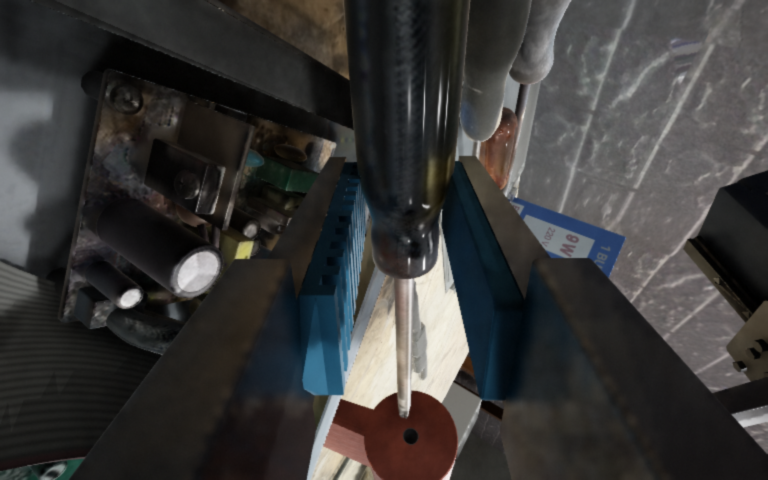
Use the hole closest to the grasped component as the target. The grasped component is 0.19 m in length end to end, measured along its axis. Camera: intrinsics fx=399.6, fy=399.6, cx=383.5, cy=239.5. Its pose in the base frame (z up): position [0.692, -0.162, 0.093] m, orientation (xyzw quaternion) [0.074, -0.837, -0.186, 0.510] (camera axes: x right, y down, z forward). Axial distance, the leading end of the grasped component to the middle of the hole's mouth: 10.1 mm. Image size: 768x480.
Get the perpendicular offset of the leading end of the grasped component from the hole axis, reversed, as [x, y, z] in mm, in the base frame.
[2.2, 1.8, 4.8]
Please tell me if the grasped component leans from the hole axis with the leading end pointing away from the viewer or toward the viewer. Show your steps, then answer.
Leading end at [404, 416]
50 mm back along its center line: [404, 356]
If it were straight, that would be at [401, 364]
The difference has a component of 7.5 px away from the viewer
At about 2.85 px/mm, that's 7.5 / 2.85 = 2.6 mm
Its tail end leans asin(2.6 / 50) = 3° that way, so its leading end points toward the viewer
=> Toward
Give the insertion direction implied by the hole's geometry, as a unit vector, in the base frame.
[-0.63, 0.77, 0.00]
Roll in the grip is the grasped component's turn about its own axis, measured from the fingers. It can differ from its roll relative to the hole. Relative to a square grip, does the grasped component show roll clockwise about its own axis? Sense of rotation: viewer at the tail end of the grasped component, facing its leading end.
Yes
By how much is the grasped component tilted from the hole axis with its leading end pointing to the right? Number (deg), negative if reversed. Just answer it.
-1
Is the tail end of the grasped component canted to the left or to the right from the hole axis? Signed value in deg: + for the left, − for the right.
-1
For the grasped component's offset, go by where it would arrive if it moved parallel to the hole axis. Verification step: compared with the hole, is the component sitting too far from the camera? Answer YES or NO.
YES
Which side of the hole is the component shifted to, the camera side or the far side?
The far side, 5.1 mm.
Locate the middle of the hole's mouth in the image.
[410, 436]
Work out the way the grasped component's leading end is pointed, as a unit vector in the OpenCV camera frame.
[0.03, 0.71, 0.71]
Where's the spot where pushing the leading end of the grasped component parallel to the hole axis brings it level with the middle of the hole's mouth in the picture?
[404, 424]
